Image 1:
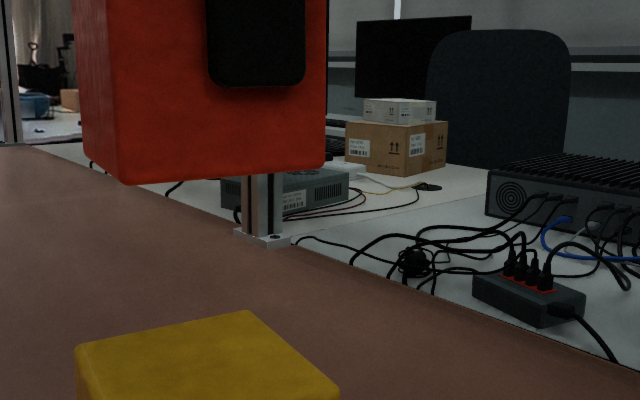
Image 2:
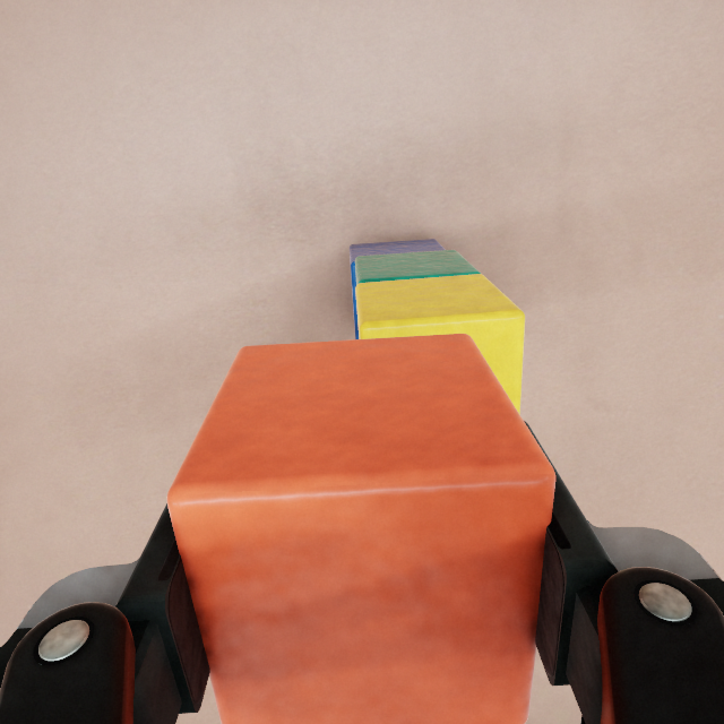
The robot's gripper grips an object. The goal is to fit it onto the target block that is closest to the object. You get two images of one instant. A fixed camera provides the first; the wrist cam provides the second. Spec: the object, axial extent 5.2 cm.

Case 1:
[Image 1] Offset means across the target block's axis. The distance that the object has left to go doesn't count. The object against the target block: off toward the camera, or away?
away
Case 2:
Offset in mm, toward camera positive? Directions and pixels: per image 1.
-29.2 mm
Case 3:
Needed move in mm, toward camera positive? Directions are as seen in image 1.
29.2 mm
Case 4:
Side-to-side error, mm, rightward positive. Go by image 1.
1.4 mm
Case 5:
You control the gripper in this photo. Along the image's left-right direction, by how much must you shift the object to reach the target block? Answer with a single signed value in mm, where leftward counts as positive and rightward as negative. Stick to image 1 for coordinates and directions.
+1.4 mm
